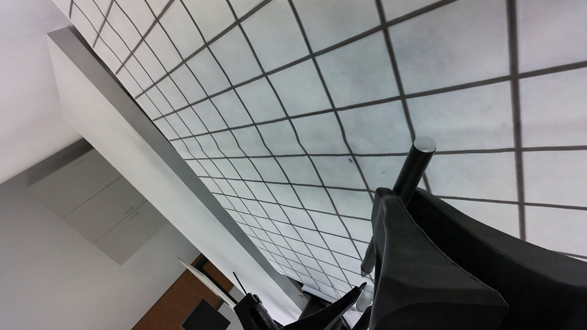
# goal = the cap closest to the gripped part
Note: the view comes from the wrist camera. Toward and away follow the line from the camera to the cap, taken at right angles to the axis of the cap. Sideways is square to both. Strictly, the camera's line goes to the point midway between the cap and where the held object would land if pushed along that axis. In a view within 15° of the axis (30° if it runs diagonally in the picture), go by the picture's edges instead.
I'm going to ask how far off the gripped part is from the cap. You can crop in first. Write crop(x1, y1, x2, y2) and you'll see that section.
crop(310, 220, 410, 320)
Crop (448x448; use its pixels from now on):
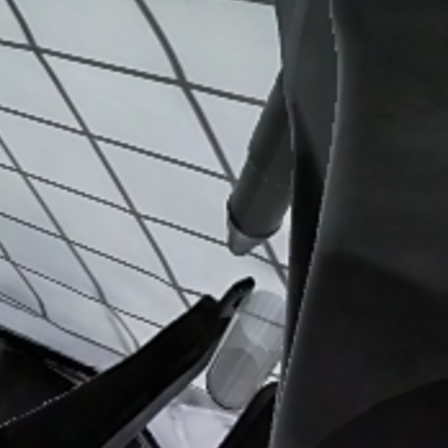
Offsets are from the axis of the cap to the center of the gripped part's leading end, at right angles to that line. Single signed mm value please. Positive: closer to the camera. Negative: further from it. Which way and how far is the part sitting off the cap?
-5.3
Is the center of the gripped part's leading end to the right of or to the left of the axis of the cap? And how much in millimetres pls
9.2 mm left
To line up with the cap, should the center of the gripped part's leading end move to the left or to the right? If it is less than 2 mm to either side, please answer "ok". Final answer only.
right
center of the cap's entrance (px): (267, 320)
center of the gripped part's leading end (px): (237, 246)
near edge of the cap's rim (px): (255, 344)
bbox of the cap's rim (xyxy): [239, 292, 295, 350]
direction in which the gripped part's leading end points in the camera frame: [0.04, 0.68, 0.73]
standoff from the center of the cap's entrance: 6.8 mm
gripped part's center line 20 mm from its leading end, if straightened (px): (258, 202)
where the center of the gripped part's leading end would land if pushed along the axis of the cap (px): (231, 260)
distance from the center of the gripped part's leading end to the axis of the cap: 10.6 mm
